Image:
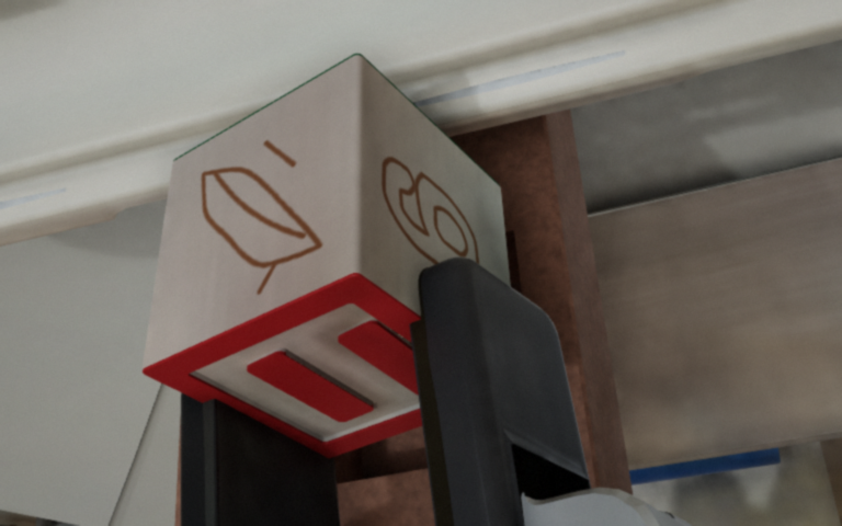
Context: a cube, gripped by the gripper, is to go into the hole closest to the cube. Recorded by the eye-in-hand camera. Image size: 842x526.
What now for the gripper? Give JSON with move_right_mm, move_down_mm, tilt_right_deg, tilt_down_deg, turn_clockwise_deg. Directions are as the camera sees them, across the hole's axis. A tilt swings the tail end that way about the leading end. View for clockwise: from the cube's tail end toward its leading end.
{"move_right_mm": -8.6, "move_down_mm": -4.6, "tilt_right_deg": 15, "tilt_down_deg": 6, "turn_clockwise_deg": 2}
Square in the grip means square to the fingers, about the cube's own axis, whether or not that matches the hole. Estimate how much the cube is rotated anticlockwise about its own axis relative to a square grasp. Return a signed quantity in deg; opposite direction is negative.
-2.4
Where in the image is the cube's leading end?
(413, 322)
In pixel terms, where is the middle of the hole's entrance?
(416, 356)
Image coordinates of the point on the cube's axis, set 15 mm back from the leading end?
(338, 270)
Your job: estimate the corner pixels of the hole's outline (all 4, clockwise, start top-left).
(311, 278), (513, 229), (540, 448), (314, 487)
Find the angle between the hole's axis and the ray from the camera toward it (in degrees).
29.9
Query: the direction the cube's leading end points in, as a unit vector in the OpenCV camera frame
[0.59, 0.45, 0.67]
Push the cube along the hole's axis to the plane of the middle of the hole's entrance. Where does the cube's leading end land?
(470, 378)
